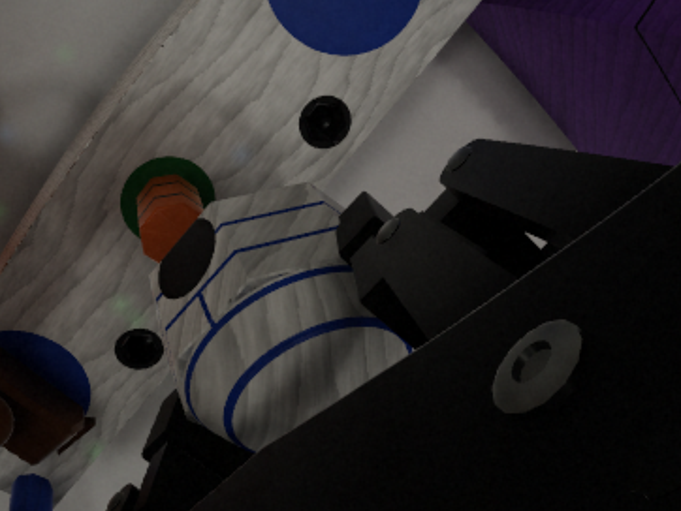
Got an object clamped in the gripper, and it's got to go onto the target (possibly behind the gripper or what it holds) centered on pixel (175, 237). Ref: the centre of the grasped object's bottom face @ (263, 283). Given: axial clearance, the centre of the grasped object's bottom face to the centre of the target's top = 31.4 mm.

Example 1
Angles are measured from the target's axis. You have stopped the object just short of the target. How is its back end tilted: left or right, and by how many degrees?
Right, 4°
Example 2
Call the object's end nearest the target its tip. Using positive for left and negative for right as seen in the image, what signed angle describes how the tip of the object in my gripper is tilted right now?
4°
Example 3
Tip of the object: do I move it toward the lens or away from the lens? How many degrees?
Away from the lens, 13°
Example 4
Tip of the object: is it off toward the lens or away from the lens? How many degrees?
Toward the lens, 13°
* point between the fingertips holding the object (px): (297, 338)
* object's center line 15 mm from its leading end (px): (295, 343)
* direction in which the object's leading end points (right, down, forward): [-0.35, -0.55, 0.76]
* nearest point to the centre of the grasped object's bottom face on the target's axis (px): (192, 310)
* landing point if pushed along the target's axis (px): (231, 215)
